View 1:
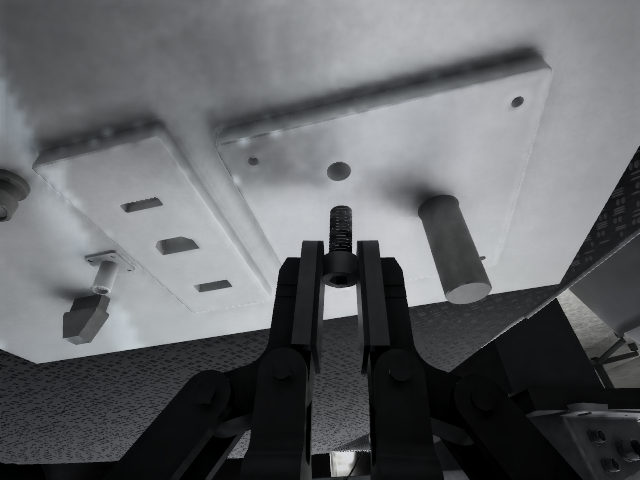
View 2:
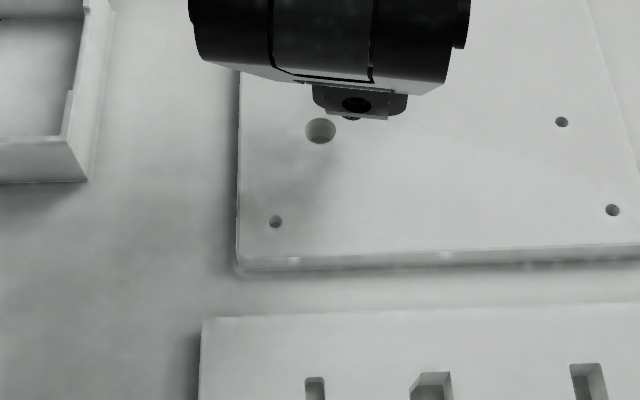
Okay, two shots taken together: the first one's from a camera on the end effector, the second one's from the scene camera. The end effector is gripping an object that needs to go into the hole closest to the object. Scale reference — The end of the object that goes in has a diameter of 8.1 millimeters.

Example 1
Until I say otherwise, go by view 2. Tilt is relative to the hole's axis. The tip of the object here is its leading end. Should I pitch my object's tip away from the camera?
No.
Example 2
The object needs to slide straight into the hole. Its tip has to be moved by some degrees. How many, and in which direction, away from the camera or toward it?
7 degrees, toward the camera.
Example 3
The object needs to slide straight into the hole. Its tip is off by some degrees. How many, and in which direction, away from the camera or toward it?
7 degrees, away from the camera.
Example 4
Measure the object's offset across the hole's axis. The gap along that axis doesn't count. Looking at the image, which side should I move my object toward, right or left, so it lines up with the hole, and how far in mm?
Left, 8.7 mm
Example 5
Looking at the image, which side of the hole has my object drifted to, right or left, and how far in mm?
Right, 8.7 mm
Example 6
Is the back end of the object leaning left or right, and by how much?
Right, 6°
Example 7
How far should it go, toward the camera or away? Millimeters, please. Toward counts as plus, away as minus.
-1.1 mm
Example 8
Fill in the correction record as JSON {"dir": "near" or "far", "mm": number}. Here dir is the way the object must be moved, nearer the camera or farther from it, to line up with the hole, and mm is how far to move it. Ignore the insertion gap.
{"dir": "far", "mm": 1.1}
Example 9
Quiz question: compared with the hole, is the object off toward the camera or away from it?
Toward it
